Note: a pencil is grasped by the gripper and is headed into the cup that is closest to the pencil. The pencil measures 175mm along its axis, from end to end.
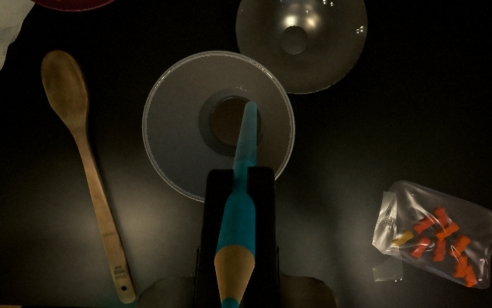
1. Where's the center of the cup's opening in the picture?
(217, 129)

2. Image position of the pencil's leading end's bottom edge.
(251, 112)

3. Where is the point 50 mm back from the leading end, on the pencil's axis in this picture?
(249, 124)

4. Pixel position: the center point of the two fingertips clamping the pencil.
(243, 186)

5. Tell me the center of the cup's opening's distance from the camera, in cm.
22.2 cm

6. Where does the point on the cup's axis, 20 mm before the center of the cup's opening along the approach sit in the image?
(214, 131)

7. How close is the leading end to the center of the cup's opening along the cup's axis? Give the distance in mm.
Hard to tell when looking along the axis: about 0 to 13 mm. A look from the side would settle it.

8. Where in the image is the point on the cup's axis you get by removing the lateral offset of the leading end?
(217, 130)

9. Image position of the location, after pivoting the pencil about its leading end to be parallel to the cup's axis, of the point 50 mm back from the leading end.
(249, 105)

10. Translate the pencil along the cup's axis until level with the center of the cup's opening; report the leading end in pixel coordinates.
(251, 106)

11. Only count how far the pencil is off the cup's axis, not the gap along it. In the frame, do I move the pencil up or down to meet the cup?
down

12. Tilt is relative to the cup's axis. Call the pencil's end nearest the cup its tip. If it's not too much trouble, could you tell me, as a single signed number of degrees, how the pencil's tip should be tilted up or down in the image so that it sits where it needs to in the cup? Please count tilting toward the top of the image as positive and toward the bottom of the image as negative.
-10.5°

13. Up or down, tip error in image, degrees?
Up 10.5°

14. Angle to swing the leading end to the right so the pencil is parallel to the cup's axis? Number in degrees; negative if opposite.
-0.1

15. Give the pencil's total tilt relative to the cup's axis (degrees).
10.5°
